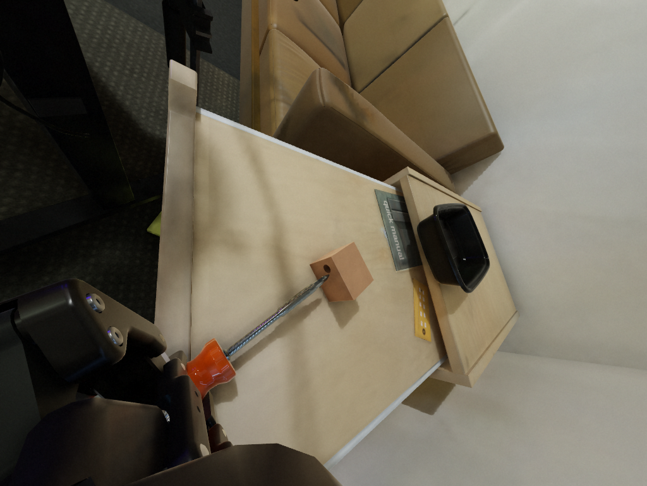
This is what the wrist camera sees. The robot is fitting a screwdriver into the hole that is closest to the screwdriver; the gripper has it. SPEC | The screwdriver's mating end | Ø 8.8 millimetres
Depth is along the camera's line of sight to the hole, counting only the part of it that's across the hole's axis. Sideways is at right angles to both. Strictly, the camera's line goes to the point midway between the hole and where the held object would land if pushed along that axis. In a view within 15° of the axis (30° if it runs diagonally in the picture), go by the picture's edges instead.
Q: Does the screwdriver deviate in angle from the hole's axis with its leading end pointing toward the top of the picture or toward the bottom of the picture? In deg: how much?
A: 1° up
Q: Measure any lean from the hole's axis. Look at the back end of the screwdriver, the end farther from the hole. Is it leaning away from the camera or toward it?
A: Away
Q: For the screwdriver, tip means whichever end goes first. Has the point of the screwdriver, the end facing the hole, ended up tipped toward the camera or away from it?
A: Toward the camera
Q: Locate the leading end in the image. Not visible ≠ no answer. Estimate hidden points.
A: (329, 274)
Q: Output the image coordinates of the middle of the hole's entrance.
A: (327, 268)
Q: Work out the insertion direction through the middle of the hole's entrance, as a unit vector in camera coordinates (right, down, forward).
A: [0.66, -0.37, 0.66]
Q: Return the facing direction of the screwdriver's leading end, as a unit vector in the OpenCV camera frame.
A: [0.69, -0.43, 0.58]
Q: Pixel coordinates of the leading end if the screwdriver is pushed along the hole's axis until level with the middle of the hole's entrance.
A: (331, 272)
